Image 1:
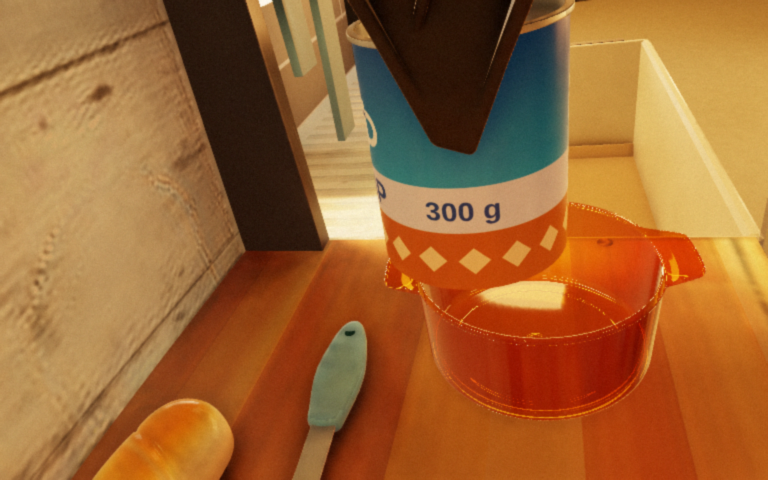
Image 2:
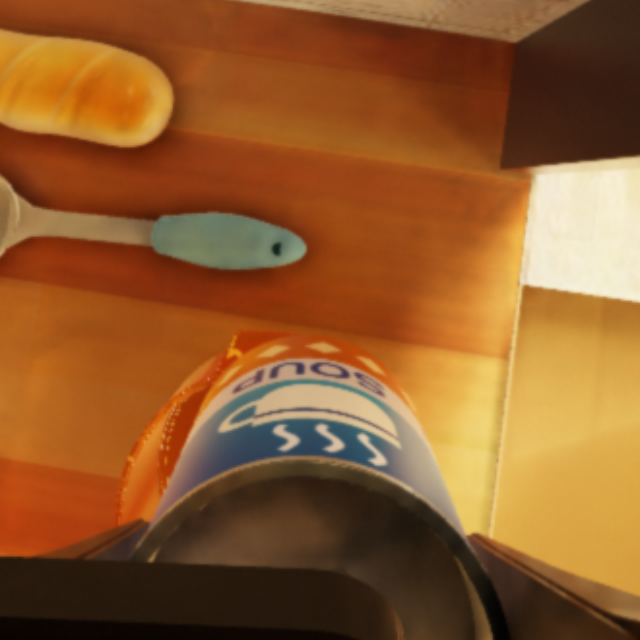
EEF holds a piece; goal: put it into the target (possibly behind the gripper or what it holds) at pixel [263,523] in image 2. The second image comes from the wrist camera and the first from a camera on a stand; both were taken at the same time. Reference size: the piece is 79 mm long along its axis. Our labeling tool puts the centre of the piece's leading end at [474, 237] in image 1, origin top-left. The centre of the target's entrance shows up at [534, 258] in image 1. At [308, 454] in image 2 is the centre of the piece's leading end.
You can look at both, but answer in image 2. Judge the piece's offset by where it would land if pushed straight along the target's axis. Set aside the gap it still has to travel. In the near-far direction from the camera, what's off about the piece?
It's too near the camera.
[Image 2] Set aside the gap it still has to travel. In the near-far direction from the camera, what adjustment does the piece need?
Move it farther from the camera.
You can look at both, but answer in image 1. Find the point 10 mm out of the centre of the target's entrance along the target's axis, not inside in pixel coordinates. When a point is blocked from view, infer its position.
[533, 234]
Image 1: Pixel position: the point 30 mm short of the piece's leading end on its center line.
[468, 163]
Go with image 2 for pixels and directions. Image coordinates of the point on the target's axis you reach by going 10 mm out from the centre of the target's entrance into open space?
[259, 544]
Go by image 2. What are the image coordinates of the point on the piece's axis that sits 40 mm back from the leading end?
[306, 538]
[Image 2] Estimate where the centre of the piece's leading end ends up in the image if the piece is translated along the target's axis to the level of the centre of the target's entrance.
[308, 450]
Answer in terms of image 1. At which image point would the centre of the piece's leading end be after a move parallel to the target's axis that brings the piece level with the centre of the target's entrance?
[474, 243]
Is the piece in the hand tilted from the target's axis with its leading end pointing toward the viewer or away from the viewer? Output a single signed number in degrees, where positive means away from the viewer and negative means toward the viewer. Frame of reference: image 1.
-1
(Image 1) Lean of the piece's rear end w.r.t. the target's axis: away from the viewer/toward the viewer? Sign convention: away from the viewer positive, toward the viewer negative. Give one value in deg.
1
